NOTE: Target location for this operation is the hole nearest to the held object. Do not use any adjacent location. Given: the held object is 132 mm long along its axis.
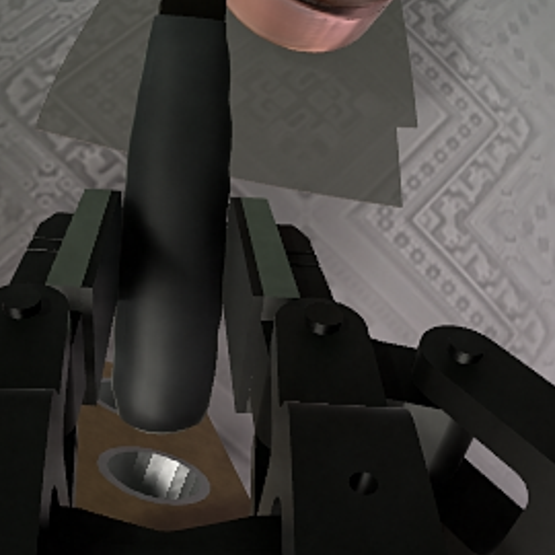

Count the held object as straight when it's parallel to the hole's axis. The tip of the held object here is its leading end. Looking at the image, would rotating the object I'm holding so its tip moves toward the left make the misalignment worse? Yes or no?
No
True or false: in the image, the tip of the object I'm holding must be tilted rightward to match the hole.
False
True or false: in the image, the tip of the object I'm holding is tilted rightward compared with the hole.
True
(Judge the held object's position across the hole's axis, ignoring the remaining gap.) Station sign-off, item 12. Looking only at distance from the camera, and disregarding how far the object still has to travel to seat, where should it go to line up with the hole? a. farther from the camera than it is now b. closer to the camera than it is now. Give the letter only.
a
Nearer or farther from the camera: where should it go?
farther
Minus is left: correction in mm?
3 mm
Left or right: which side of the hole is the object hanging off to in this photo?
left
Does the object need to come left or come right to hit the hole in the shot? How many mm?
Right, 3 mm
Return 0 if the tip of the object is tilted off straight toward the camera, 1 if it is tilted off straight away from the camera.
1
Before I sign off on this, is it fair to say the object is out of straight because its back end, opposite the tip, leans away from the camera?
No
